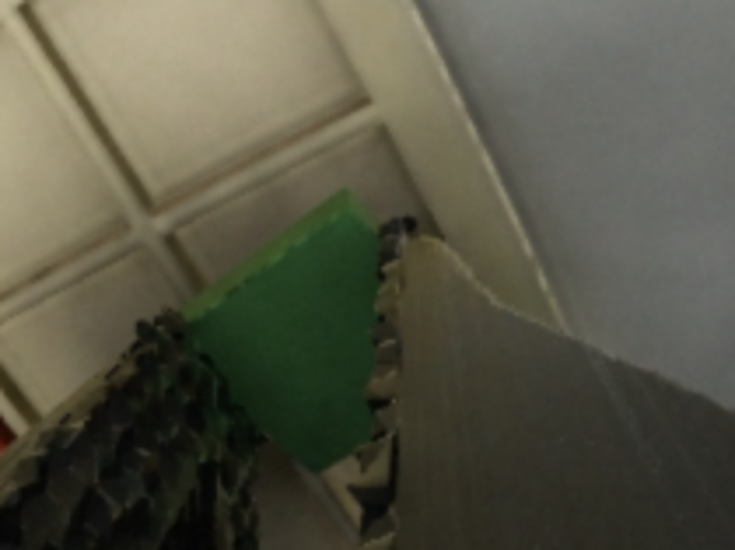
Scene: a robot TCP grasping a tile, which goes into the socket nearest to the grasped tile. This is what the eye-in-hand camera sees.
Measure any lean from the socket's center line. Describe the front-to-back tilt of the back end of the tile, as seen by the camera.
Leaning away from the camera
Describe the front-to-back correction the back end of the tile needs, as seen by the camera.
Leaning toward the camera
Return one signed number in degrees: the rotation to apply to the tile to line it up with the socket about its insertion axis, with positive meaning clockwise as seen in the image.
12
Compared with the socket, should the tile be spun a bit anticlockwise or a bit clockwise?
clockwise
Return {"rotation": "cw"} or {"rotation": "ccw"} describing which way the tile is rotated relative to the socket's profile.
{"rotation": "ccw"}
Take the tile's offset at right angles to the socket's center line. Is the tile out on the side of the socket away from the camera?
Yes
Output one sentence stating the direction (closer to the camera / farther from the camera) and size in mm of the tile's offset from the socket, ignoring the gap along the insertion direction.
The tile is 4.2 mm farther from the camera.
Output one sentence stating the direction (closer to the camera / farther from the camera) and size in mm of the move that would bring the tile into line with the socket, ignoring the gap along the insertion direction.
Move it 4.2 mm closer to the camera.
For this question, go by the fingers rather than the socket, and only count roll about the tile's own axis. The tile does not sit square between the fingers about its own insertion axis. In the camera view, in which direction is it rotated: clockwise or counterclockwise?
Counterclockwise
